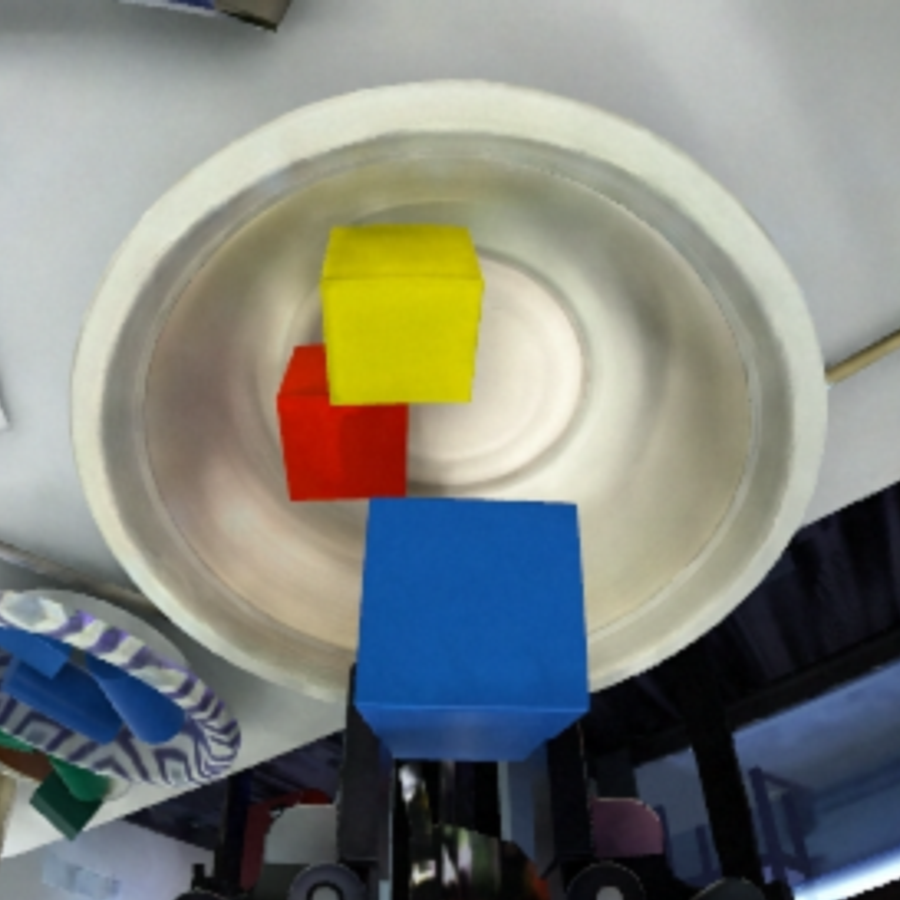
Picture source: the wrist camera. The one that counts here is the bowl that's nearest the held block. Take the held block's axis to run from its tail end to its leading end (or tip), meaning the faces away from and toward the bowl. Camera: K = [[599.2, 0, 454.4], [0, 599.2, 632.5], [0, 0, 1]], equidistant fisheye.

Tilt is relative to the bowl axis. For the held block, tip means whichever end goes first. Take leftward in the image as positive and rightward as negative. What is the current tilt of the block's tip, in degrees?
-2°
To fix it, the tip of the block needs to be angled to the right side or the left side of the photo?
It needs to be angled to the left side.
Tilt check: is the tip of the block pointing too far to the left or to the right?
right
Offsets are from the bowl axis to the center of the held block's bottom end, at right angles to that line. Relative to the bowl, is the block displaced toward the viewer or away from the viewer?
Away from the viewer
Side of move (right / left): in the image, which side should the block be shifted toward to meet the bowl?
Left
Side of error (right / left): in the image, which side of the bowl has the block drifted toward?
Right
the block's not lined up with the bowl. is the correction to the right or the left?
to the left
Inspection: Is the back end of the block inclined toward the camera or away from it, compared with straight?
The back end is inclined 20° away from the camera.
